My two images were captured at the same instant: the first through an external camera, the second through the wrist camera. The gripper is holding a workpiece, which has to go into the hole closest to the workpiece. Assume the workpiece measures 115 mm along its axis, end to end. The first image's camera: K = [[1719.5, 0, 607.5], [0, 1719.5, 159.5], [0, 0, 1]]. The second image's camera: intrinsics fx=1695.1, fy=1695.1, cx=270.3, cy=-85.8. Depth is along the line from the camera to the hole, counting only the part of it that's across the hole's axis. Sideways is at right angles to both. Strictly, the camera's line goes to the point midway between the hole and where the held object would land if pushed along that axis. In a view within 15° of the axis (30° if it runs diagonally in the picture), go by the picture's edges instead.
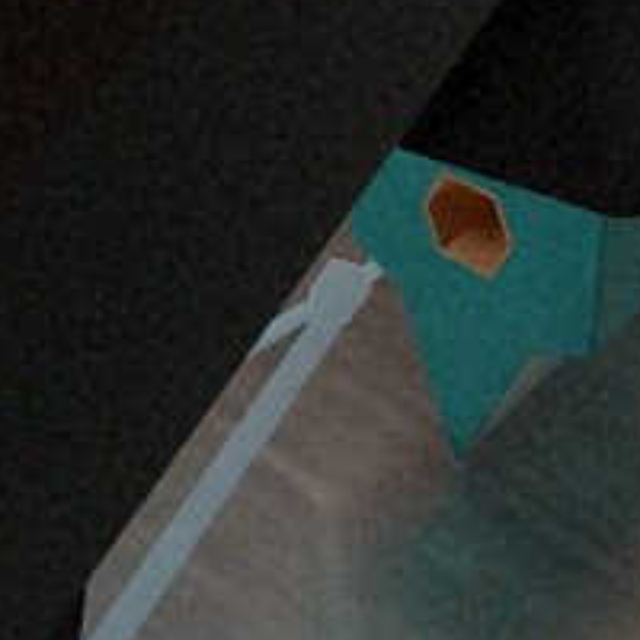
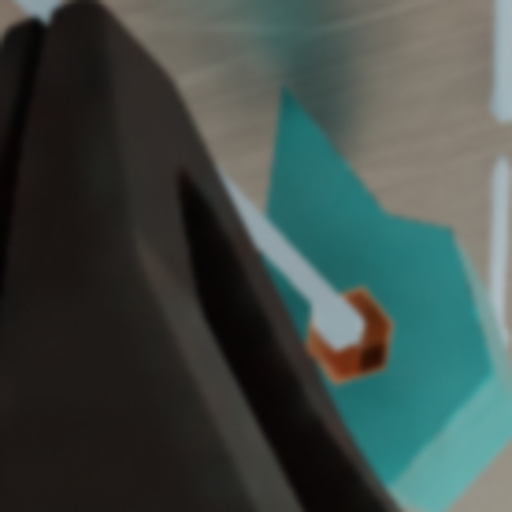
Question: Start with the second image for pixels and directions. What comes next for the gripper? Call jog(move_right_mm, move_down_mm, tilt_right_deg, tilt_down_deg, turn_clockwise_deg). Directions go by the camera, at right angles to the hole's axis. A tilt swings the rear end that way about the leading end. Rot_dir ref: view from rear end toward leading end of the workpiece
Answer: jog(-2.4, -2.3, 12, 13, 0)
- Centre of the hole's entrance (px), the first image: [467, 225]
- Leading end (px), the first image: [356, 266]
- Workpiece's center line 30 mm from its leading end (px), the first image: [149, 567]
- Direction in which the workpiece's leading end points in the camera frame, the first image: [0.42, -0.70, 0.57]
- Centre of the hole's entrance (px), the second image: [349, 335]
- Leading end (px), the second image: [348, 333]
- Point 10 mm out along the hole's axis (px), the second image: [331, 317]
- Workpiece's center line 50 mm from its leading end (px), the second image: [109, 87]
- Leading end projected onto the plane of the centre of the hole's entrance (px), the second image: [371, 356]
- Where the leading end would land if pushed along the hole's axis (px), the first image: [452, 192]
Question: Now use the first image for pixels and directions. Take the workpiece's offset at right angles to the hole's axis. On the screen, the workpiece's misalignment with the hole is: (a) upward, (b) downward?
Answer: (a) upward
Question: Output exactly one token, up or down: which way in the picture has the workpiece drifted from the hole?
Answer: up
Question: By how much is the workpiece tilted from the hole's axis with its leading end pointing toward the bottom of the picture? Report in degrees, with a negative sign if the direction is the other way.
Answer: -16
